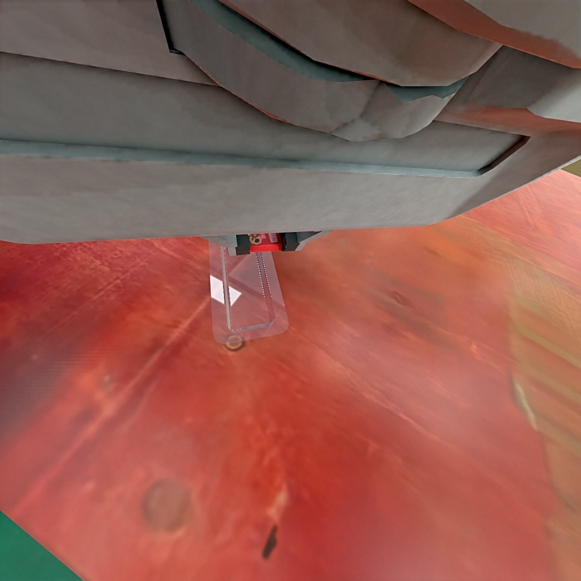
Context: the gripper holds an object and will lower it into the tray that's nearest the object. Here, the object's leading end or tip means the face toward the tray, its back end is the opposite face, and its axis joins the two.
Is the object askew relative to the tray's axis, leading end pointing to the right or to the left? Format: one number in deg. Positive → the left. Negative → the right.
+1
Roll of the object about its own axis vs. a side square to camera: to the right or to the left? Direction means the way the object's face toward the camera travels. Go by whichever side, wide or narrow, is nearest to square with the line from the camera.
right
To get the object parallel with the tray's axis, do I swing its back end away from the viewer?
yes
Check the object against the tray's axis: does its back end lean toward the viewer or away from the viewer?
toward
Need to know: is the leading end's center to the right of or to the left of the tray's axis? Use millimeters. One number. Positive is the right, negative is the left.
+17.3
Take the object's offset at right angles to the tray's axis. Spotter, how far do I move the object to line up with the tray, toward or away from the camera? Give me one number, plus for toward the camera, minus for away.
+3.7 mm
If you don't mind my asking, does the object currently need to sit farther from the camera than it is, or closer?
closer
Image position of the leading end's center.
(264, 242)
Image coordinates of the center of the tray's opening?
(241, 250)
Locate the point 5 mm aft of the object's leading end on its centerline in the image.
(264, 238)
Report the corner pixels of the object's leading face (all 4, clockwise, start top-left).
(245, 234), (278, 233), (282, 251), (248, 253)
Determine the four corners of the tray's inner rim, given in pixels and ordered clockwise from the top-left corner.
(216, 199), (249, 200), (276, 321), (227, 330)
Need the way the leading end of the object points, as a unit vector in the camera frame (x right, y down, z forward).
[-0.20, 0.40, 0.90]
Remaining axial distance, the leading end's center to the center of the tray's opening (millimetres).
5.4 mm
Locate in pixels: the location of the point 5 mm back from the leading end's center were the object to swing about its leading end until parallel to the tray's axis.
(264, 237)
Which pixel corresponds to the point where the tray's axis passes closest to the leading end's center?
(240, 244)
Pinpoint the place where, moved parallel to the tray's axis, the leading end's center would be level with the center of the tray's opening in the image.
(263, 247)
